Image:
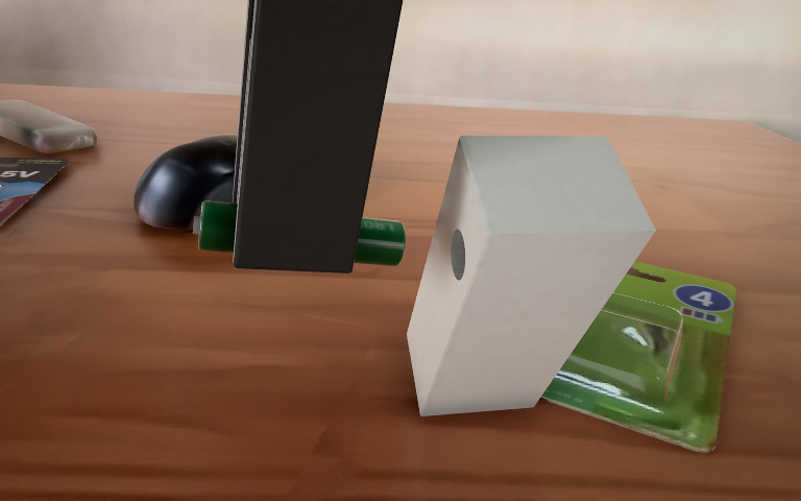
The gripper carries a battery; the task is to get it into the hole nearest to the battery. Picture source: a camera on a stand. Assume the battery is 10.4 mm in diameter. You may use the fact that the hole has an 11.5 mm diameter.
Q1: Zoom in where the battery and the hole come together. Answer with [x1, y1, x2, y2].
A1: [340, 200, 490, 350]
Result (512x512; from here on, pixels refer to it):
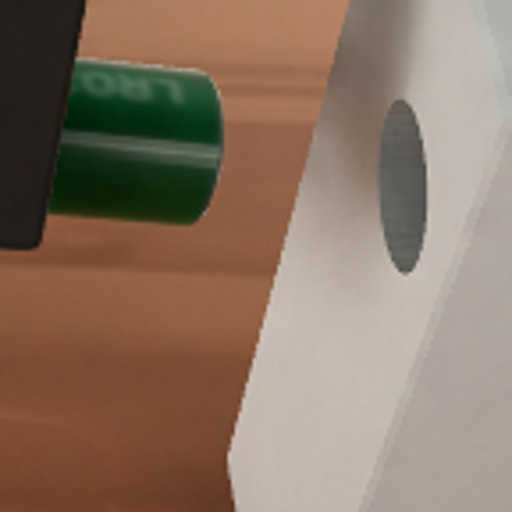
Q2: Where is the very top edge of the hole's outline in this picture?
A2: [399, 98]
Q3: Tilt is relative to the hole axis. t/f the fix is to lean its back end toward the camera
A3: false
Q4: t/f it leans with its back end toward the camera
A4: true
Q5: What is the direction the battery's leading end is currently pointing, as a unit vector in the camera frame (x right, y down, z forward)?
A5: [0.94, 0.08, 0.32]
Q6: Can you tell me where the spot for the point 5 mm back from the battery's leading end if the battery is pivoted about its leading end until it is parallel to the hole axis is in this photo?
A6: [126, 150]
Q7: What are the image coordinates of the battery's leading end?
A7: [200, 149]
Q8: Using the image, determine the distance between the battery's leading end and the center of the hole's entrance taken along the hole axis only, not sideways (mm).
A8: 12.8 mm
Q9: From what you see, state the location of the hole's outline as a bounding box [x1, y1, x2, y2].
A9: [378, 99, 427, 274]
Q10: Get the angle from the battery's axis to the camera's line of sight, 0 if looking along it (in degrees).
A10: 71 degrees
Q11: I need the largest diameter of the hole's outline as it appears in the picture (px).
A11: 175 px
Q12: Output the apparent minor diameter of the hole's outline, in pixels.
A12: 49 px
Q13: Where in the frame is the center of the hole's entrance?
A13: [401, 186]
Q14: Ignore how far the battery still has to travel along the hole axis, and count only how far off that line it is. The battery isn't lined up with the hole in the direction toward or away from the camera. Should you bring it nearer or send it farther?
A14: Nearer
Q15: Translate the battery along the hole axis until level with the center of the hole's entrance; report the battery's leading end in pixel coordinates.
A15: [385, 144]
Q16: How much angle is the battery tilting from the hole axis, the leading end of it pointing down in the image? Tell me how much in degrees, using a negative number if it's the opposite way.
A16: 6
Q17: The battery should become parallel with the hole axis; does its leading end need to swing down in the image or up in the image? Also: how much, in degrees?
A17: up, 6 degrees
